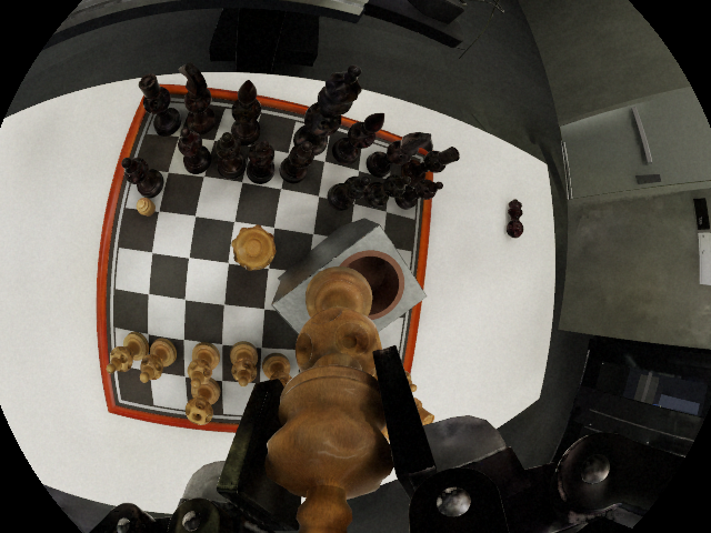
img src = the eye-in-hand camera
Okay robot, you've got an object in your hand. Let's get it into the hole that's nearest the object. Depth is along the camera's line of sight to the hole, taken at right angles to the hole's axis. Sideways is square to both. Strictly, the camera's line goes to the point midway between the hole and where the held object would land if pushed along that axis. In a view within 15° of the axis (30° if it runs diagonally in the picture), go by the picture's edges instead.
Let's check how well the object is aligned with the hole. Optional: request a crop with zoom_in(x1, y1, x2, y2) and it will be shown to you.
zoom_in(170, 183, 520, 533)
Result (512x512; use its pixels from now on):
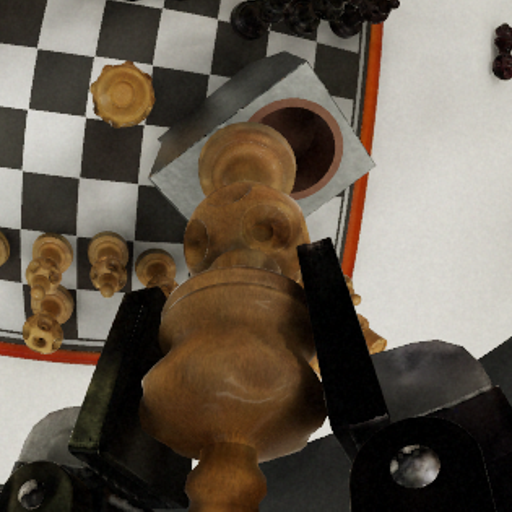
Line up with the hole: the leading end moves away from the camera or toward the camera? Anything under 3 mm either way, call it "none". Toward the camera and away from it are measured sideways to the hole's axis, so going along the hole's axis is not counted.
Away
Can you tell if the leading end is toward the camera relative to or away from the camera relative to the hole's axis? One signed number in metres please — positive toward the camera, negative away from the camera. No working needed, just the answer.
+0.0123
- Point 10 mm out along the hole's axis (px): [295, 159]
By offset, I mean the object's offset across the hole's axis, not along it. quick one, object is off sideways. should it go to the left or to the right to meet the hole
to the right
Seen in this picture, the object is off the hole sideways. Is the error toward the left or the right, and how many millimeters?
Toward the left, 18.9 mm
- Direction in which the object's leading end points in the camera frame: [-0.07, -0.26, 0.96]
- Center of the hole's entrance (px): [291, 151]
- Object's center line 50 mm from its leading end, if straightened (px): [264, 239]
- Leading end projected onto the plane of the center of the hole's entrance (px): [241, 144]
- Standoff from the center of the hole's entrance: 0.0270 m
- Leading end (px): [246, 167]
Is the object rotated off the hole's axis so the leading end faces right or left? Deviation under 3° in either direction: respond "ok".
Right
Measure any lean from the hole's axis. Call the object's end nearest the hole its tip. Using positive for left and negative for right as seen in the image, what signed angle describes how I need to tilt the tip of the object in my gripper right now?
4°
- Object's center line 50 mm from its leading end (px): [248, 241]
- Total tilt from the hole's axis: 5°
